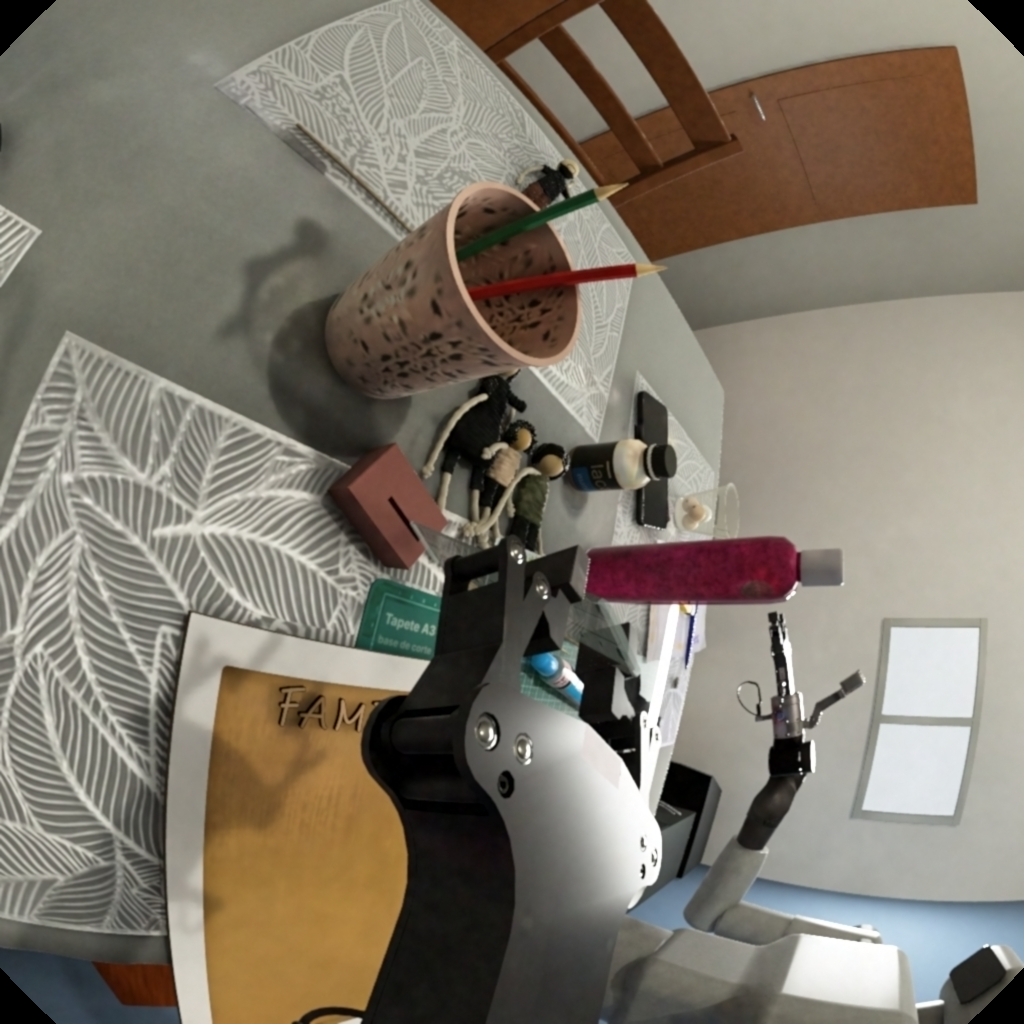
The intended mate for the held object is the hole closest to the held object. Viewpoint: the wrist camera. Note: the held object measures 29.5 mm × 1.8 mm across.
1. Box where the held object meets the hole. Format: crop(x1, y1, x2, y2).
crop(310, 410, 580, 680)
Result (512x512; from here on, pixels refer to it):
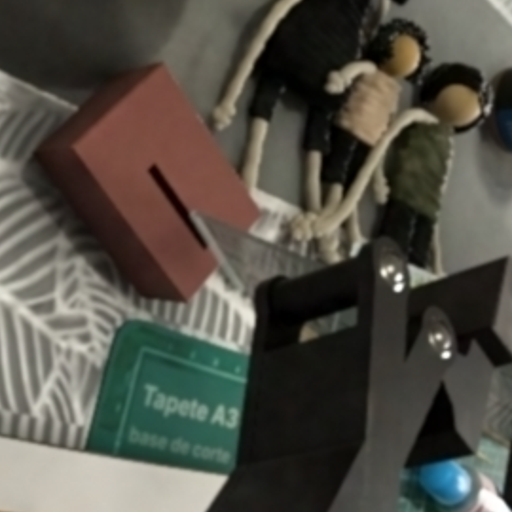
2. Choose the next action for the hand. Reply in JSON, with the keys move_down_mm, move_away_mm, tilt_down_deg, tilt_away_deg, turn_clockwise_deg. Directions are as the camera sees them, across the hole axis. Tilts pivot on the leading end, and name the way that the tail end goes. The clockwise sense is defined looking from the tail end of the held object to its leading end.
{"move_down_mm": -12.8, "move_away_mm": -11.2, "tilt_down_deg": -8, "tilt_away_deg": 19, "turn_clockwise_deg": -6}
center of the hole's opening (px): (179, 207)
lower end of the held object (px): (214, 251)
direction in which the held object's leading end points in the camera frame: [-0.48, -0.11, 0.87]
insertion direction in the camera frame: [-0.75, 0.02, 0.66]
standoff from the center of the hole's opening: 2.7 mm
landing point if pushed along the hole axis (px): (209, 251)
